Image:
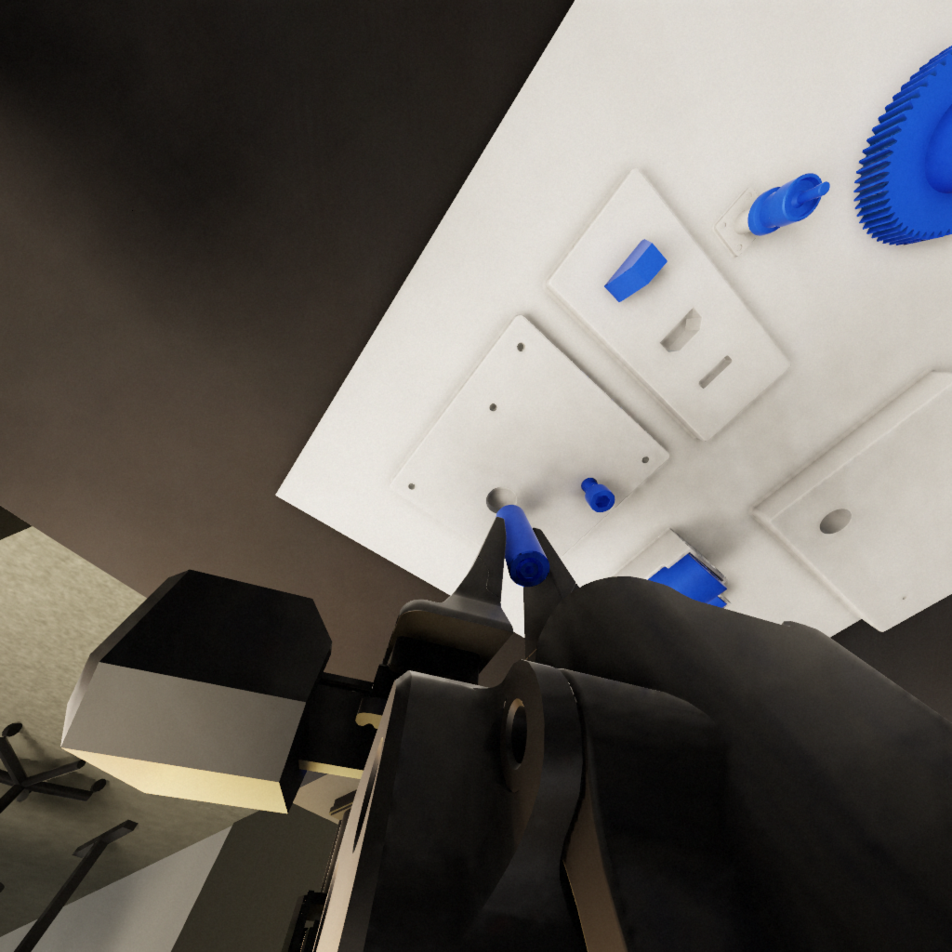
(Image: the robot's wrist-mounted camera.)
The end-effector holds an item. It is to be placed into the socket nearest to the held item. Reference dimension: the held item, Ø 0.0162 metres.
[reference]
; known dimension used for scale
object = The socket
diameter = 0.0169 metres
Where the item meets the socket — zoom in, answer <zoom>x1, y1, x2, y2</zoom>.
<zoom>440, 460, 610, 630</zoom>
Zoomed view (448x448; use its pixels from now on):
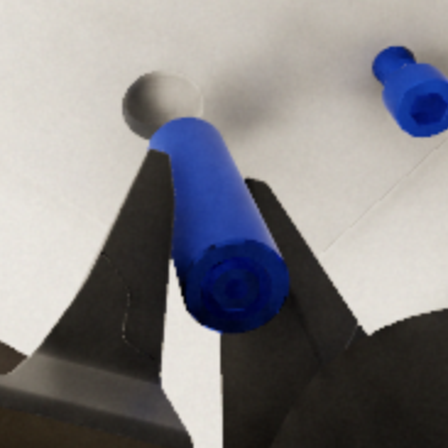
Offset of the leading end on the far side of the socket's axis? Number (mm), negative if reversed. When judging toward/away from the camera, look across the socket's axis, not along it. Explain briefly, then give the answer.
Leading end at (186, 152), socket at (162, 107)
Gap along the axis ≈ 11.2 mm
Pushed straight in, it lands at (179, 125)
Its miss has a component of 21.9 px to the far side
Scale that way ≈ 4.05 px/mm
Offset = 21.9 / 4.05 = 5.4 mm
So: 5.4
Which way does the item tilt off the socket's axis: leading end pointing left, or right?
left
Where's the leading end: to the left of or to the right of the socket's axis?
right
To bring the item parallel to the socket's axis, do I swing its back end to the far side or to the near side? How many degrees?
far side, 7 deg
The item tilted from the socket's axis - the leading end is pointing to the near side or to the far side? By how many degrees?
far side, 7 deg
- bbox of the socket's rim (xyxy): [122, 71, 202, 141]
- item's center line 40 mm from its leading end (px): (224, 257)
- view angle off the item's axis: 26 deg
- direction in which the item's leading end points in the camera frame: [-0.05, -0.28, 0.96]
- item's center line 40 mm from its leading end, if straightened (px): (216, 284)
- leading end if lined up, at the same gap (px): (167, 133)
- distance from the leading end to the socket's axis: 6.1 mm
